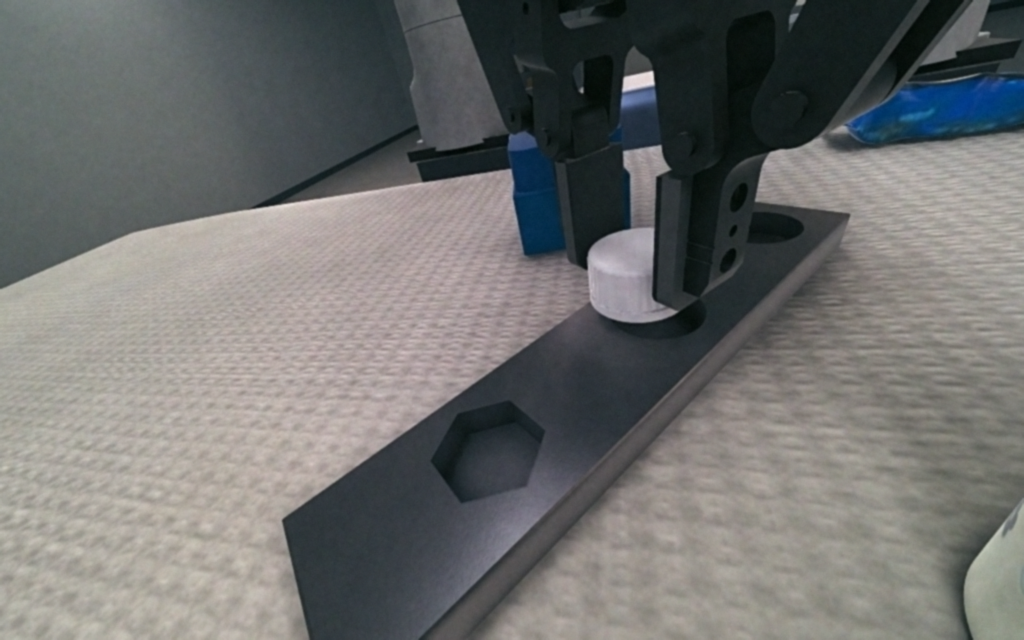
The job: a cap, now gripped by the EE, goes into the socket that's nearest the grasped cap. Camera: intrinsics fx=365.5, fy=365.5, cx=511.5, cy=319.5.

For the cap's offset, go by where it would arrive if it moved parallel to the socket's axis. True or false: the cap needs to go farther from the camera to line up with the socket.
True
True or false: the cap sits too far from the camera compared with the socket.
False
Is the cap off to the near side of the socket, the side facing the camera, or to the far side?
near
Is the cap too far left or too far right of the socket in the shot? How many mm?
Left, 6 mm
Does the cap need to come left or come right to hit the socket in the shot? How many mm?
Right, 6 mm
